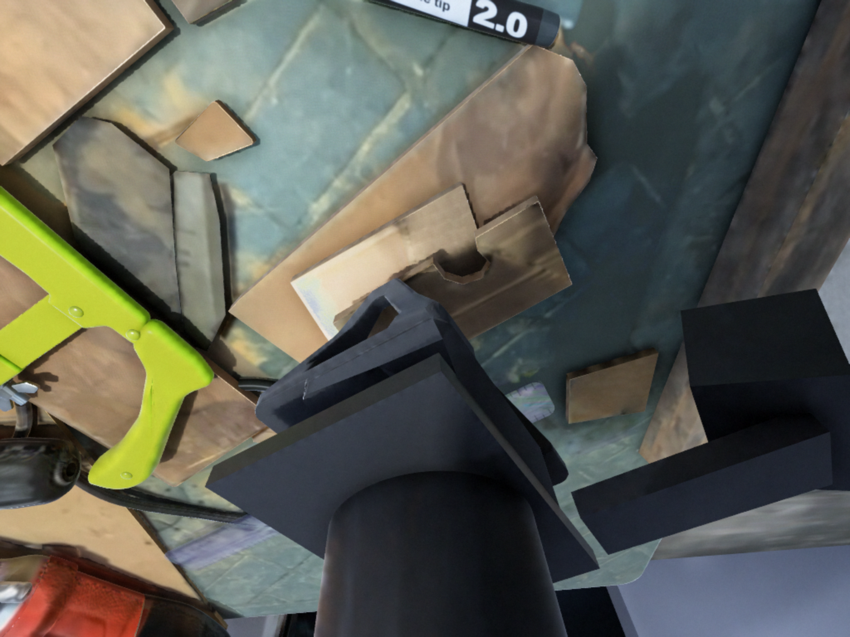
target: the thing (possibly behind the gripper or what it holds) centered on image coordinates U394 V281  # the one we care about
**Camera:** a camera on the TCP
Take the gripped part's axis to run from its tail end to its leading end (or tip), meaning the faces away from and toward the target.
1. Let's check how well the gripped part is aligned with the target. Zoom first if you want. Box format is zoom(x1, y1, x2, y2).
zoom(200, 40, 730, 570)
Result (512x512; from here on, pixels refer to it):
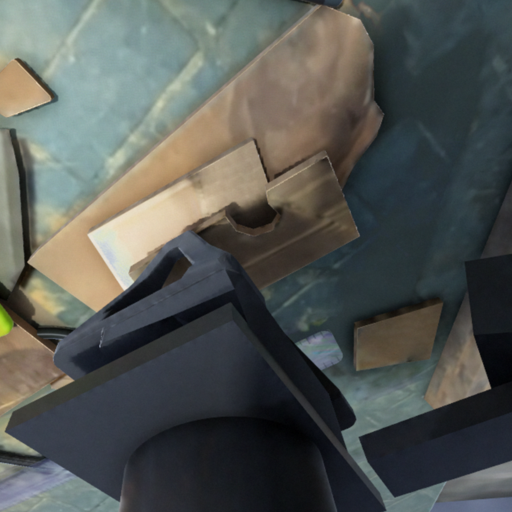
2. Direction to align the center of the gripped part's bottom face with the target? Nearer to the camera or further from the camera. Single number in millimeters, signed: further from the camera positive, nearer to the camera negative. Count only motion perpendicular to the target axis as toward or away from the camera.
-3
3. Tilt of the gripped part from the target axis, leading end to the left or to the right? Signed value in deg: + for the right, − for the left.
-1.4
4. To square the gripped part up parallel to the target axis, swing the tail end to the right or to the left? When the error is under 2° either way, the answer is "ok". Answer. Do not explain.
ok
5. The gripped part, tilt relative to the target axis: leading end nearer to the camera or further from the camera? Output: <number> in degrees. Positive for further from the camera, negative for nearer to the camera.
-0.3
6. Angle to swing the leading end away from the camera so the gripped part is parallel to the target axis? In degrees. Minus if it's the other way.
+0.3
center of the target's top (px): [187, 233]
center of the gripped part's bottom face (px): [241, 249]
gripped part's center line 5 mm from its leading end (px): [242, 254]
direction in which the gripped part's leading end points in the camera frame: [-0.09, -0.55, 0.83]
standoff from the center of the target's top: 17 mm
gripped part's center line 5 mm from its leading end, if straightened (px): [242, 254]
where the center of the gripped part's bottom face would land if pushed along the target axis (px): [237, 232]
